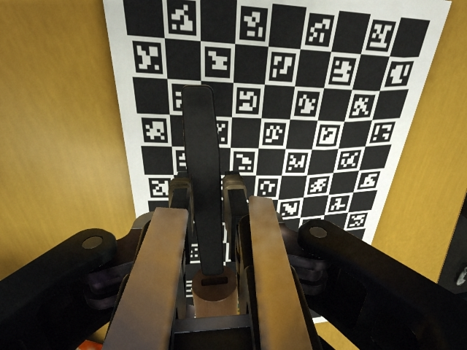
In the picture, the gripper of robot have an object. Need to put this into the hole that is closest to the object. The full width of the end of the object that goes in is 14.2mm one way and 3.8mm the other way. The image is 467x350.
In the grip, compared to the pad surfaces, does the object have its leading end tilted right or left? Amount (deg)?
Right, 3°

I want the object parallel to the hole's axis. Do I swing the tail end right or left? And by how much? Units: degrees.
Right, 1°

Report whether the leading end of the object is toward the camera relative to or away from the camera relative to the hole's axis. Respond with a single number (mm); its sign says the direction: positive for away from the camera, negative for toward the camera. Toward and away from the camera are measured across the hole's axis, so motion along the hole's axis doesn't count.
2.7

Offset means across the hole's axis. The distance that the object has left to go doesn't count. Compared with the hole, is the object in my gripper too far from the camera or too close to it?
It's too far from the camera.
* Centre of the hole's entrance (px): [214, 281]
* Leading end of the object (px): [213, 273]
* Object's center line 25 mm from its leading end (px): [210, 240]
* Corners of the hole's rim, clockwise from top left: [201, 279], [227, 276], [228, 283], [201, 286]
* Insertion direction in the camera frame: [0.01, 0.89, 0.46]
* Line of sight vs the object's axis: 42°
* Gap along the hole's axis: 3.1 mm
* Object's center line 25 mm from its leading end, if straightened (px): [211, 240]
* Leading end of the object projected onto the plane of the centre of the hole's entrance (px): [213, 277]
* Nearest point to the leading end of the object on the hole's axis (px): [214, 277]
